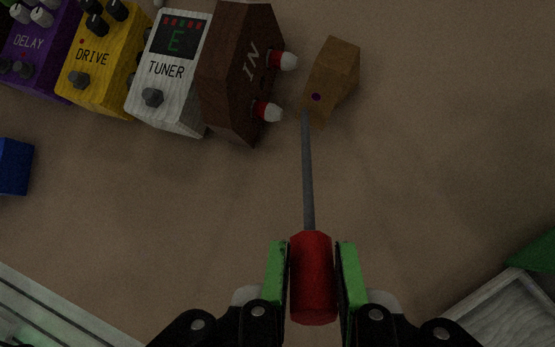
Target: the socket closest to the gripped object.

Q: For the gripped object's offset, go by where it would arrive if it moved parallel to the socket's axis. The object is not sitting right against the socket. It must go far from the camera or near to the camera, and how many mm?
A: Near to the camera, by 6.2 mm.
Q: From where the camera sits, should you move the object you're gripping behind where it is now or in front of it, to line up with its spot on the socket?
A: In front
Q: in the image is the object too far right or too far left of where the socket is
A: too far left
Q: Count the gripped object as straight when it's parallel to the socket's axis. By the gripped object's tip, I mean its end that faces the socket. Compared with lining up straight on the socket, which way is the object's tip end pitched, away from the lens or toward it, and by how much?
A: Away from the lens, 8°
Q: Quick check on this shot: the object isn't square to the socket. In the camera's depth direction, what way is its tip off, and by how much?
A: Away from the camera, 8°
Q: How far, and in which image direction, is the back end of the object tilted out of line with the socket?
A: 18° to the right
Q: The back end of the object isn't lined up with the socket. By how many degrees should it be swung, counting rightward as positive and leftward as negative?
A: -18°
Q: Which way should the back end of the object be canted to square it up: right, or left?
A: It should be canted left.
